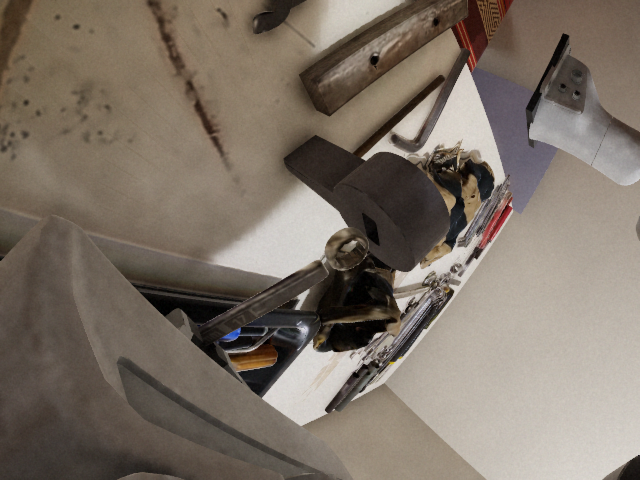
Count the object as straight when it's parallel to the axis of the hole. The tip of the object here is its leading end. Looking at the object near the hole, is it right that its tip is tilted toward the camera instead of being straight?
Yes
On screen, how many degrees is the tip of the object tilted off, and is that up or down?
10°, down
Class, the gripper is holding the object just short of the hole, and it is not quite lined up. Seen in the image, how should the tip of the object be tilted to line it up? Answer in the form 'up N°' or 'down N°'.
up 10°
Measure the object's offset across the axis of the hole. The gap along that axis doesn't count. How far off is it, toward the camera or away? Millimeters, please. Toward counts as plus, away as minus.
+5.5 mm
